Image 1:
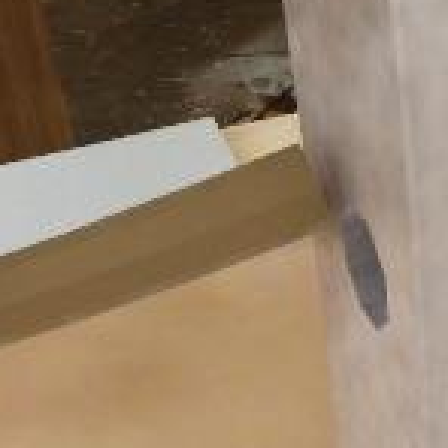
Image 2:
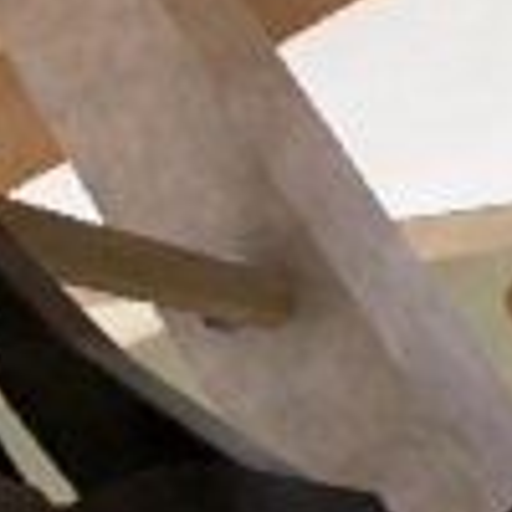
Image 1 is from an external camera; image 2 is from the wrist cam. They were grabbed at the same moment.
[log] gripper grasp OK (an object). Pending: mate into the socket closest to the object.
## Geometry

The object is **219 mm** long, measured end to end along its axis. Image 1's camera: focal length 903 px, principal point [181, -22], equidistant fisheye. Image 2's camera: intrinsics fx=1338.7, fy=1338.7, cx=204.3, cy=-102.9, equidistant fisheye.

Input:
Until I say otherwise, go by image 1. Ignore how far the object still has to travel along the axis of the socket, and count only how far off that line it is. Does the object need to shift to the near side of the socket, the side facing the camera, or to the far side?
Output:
near
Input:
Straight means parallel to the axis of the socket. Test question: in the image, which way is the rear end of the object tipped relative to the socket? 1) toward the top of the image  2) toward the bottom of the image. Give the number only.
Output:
2
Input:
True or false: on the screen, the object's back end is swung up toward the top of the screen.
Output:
False
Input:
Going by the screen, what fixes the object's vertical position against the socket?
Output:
Bring it lower
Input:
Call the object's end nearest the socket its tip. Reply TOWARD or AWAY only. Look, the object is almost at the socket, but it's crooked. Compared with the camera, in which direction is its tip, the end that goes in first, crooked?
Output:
TOWARD
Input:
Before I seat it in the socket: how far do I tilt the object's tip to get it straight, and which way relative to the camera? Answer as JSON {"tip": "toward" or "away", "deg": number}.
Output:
{"tip": "away", "deg": 10}
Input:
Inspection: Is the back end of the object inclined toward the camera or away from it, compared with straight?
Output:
The back end is inclined 10° away from the camera.
